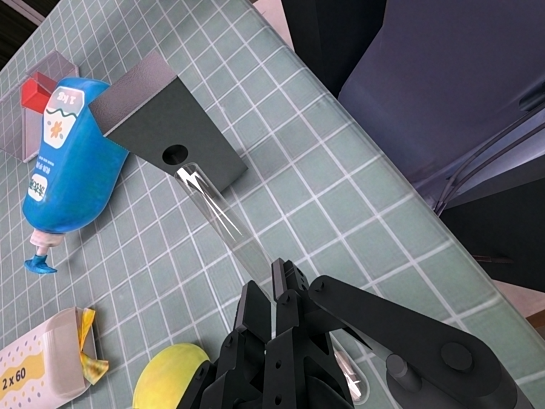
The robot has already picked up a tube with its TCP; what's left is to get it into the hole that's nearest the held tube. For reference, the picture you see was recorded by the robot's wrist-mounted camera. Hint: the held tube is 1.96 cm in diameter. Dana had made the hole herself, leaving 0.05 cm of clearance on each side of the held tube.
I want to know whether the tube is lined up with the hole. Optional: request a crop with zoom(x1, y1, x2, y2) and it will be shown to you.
zoom(110, 110, 260, 260)
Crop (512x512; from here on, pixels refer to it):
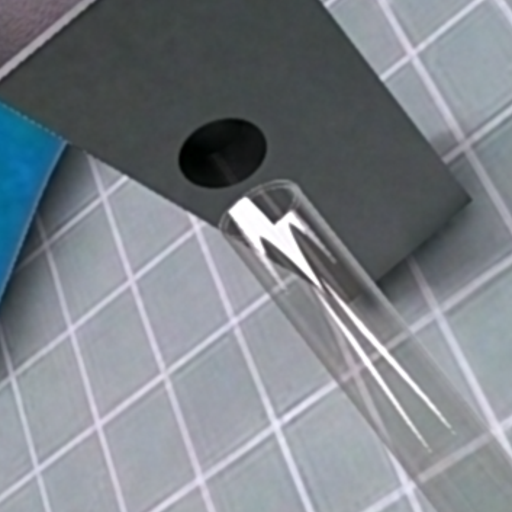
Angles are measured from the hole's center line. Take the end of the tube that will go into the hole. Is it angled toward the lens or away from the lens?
Toward the lens
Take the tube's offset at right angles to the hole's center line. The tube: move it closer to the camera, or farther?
Farther
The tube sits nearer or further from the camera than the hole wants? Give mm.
Nearer, 3.5 mm.
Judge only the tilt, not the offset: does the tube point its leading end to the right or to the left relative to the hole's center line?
left
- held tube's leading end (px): (259, 209)
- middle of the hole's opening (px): (224, 154)
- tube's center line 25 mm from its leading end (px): (327, 296)
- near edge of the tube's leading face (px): (247, 190)
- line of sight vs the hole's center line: 44°
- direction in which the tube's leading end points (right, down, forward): [-0.63, -0.77, 0.10]
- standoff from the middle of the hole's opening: 22.5 mm
